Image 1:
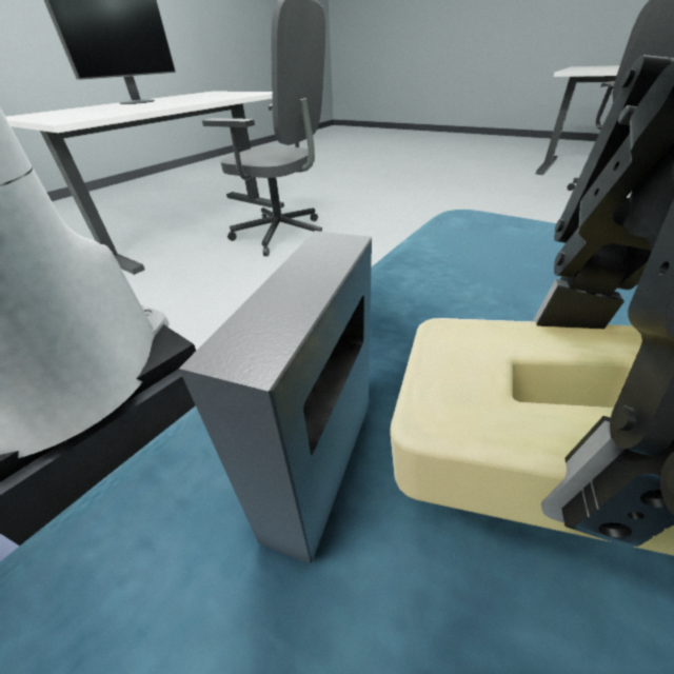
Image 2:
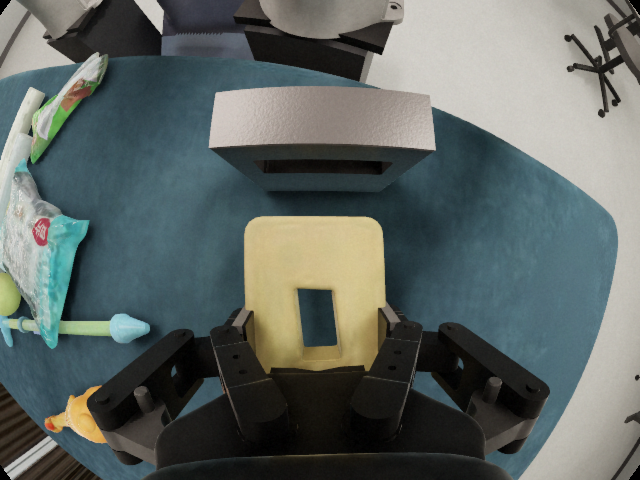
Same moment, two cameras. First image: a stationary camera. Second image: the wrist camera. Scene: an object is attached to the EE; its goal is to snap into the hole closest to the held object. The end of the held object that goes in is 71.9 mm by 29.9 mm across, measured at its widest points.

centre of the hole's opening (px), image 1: [340, 366]
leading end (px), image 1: [406, 394]
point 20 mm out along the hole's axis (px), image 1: [385, 376]
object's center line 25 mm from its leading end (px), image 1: [473, 403]
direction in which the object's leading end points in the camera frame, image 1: [-0.93, -0.08, 0.35]
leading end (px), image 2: [313, 220]
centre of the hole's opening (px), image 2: [323, 167]
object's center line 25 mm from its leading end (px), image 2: [313, 265]
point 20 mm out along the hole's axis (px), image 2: [322, 202]
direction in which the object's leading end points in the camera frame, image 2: [0.00, -0.99, 0.10]
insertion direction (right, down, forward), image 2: [0.01, -1.00, -0.02]
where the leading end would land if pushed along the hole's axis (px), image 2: [314, 168]
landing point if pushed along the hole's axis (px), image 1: [337, 378]

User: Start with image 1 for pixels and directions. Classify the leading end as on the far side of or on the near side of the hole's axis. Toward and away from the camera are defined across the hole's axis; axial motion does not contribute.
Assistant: near side

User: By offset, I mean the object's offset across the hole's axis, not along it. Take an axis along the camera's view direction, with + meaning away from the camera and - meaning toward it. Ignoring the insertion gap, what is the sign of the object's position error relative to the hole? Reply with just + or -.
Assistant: -

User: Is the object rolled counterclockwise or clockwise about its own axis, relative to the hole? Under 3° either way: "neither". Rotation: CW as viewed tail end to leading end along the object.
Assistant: neither

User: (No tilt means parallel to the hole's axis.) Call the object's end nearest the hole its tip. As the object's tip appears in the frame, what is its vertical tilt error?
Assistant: Tip tilted down

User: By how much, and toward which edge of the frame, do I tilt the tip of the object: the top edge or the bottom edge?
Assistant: 5° toward the top edge

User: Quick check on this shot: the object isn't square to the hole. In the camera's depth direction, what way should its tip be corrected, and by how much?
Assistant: Toward the camera, 5°

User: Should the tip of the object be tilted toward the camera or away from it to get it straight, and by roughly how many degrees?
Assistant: Toward the camera, 5°
